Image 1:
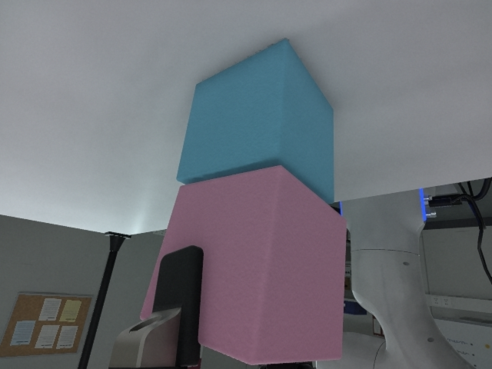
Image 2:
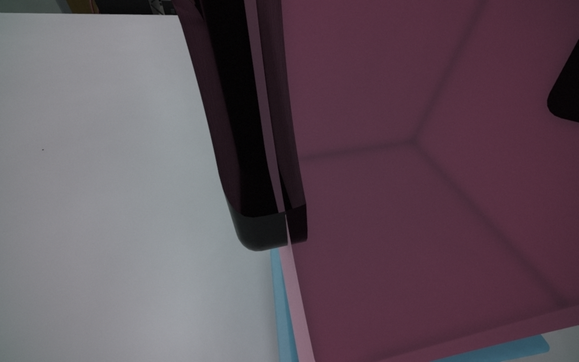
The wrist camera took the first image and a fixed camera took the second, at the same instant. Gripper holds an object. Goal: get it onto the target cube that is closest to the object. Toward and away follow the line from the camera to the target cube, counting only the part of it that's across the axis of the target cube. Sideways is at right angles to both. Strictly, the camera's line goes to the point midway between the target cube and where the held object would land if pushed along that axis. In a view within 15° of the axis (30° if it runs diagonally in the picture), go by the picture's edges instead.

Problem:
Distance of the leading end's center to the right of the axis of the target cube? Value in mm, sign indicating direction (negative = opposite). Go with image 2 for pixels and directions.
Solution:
-4
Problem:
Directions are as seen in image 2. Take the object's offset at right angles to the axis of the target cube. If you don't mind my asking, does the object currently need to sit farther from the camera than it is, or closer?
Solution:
closer
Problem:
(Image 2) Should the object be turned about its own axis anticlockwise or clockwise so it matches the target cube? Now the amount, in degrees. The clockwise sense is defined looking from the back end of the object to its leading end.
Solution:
Clockwise, 4°
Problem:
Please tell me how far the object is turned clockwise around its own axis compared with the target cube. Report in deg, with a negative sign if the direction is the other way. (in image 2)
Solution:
-4
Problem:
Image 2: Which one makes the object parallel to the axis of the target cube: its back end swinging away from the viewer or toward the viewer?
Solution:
Away
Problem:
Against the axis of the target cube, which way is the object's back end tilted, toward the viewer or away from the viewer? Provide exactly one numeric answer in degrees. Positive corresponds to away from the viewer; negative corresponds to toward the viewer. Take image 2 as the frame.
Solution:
-5
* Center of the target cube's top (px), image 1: (257, 192)
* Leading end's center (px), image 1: (263, 202)
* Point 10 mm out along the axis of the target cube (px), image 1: (255, 211)
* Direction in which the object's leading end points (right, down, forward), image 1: [0.18, -0.90, 0.39]
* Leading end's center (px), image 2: (377, 218)
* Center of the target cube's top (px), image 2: (379, 242)
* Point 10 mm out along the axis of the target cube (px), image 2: (392, 224)
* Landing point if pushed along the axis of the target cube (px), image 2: (371, 228)
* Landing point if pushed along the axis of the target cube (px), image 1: (264, 191)
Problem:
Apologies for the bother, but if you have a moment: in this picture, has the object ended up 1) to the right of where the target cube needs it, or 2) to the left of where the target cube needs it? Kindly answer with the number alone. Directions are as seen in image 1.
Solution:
1
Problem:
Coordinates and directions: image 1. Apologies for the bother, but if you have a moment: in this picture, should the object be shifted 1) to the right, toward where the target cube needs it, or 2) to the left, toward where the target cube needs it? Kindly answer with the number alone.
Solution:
2
